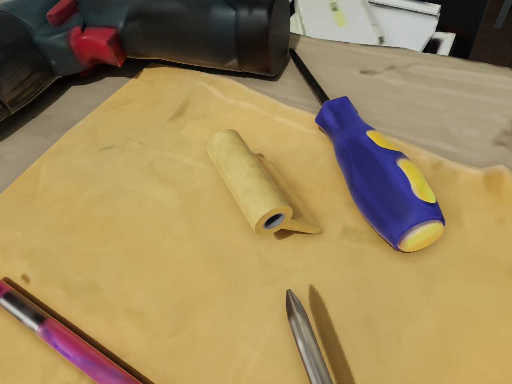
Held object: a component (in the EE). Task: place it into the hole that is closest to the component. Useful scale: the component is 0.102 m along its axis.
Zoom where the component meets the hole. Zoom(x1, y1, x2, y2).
zoom(180, 154, 410, 384)
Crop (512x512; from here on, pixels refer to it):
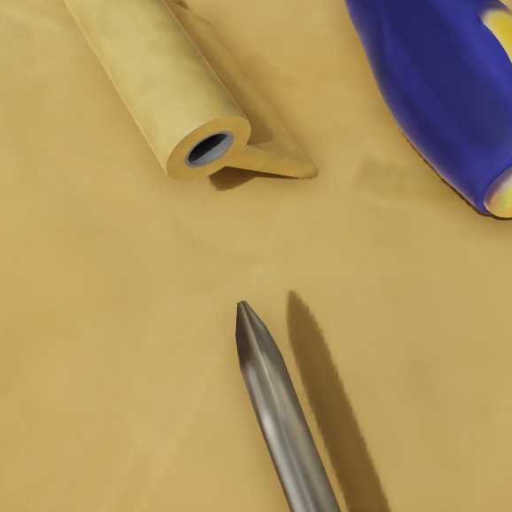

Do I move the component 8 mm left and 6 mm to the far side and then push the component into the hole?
No. That move goes the wrong way. Tilt the component's tail end 12° right and 6° to the near side, pivoting on its leading end. Shift the component 8 mm right and 6 mm to the far side. Then push it straight in.
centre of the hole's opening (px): (209, 149)
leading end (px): (241, 301)
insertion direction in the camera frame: [-0.45, -0.69, 0.57]
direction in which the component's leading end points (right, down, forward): [-0.28, -0.83, 0.48]
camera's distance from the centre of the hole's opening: 12.7 cm
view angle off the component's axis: 78°
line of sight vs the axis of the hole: 61°
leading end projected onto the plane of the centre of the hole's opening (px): (156, 159)
